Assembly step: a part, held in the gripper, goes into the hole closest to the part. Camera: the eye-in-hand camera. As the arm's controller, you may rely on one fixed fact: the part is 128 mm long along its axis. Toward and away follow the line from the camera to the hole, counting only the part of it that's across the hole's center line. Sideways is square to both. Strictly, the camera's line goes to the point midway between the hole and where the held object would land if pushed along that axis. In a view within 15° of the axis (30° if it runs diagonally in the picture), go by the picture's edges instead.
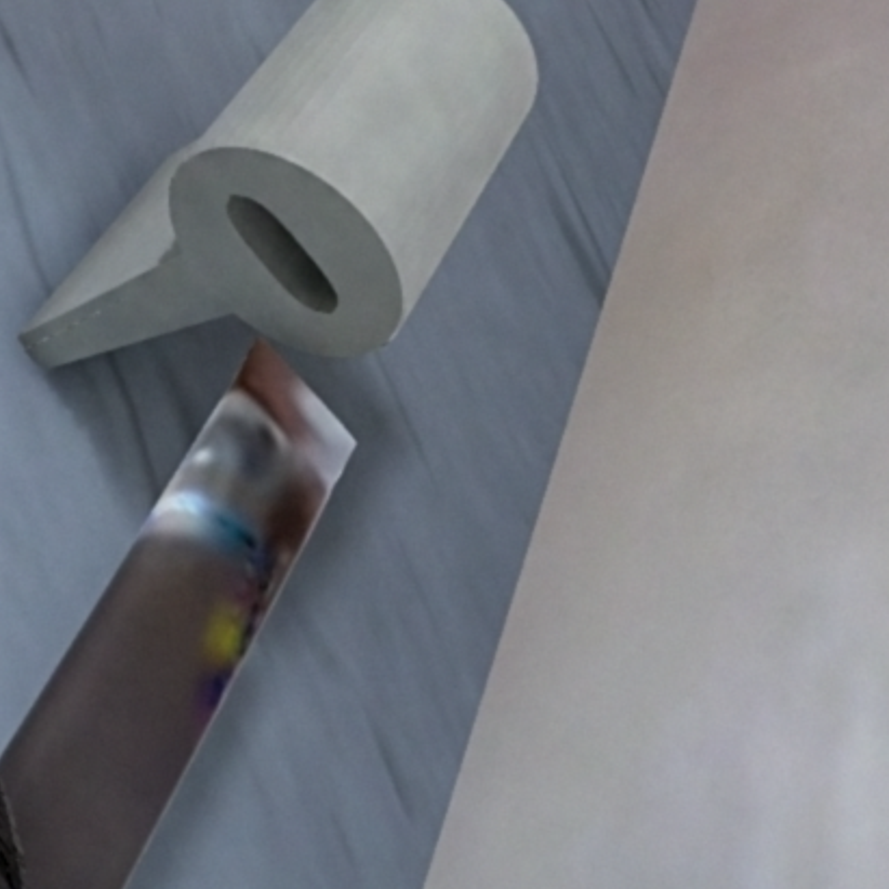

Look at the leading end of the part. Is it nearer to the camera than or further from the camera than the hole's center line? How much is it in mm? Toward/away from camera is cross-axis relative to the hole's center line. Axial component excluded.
further, 18.3 mm
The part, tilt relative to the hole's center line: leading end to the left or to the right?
left
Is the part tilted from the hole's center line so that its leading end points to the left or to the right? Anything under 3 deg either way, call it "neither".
neither
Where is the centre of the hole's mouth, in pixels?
(281, 254)
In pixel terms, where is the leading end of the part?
(308, 388)
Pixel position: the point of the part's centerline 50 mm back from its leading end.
(135, 691)
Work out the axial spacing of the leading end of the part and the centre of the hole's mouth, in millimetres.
3.2 mm
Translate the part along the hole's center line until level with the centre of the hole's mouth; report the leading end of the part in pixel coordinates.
(318, 373)
